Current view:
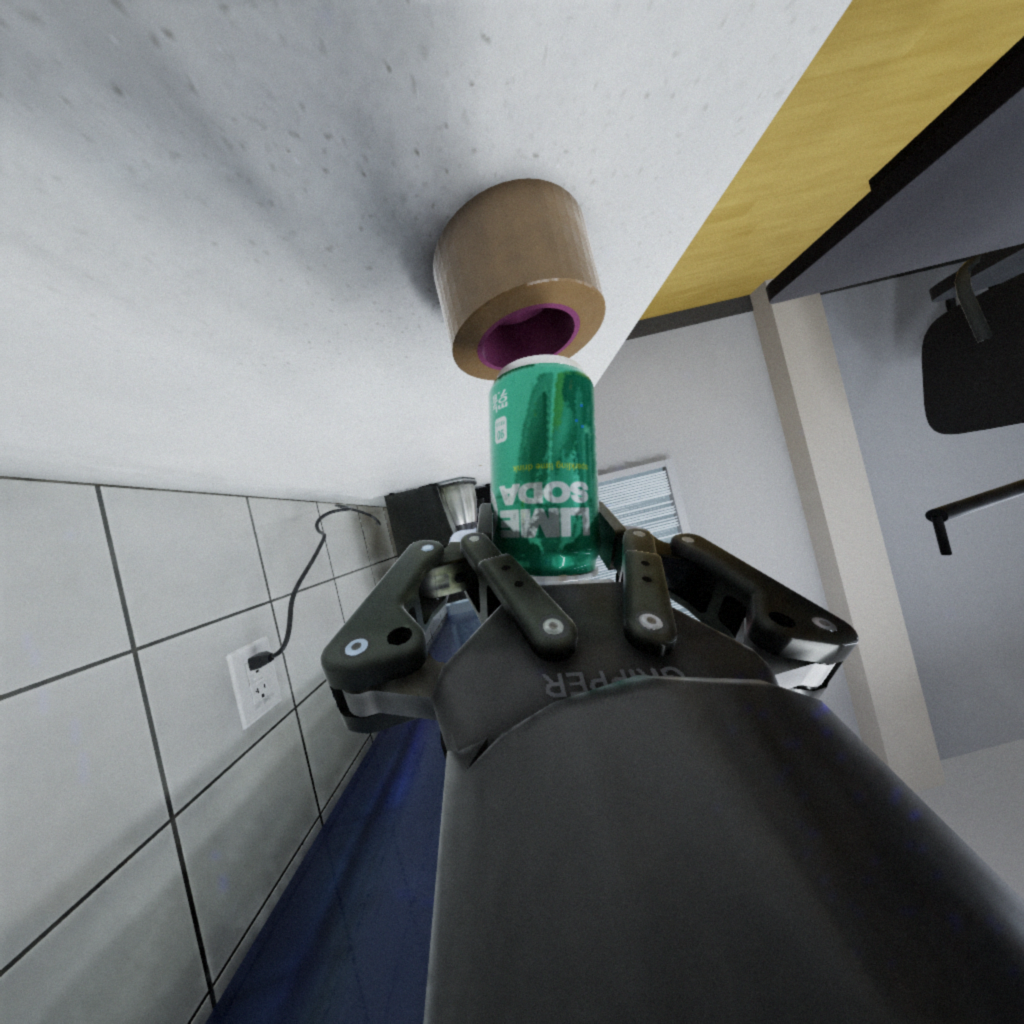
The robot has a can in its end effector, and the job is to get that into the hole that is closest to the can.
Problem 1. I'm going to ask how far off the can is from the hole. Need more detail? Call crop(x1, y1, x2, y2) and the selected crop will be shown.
crop(130, 20, 710, 600)
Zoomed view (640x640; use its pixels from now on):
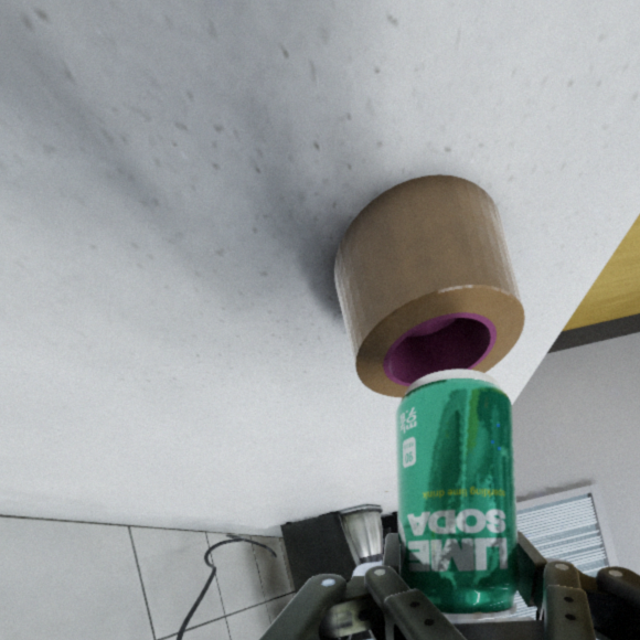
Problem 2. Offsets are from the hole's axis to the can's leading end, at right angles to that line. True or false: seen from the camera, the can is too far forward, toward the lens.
True
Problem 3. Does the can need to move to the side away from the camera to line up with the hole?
Yes
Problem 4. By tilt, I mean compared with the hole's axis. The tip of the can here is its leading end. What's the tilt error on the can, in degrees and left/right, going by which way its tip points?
11.3° right
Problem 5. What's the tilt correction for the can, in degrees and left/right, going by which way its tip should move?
11.3° left
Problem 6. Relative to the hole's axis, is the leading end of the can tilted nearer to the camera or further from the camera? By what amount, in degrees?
further, 3.8 deg
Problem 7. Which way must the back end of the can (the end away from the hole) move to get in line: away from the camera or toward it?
Away from the camera
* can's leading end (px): [451, 395]
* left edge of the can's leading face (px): [405, 401]
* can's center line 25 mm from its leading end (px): [453, 444]
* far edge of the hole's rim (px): [445, 379]
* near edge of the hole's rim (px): [431, 323]
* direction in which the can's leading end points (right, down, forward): [-0.03, -1.00, 0.04]
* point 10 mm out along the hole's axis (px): [443, 372]
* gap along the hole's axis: 3.28 cm
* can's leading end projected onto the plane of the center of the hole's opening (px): [436, 331]
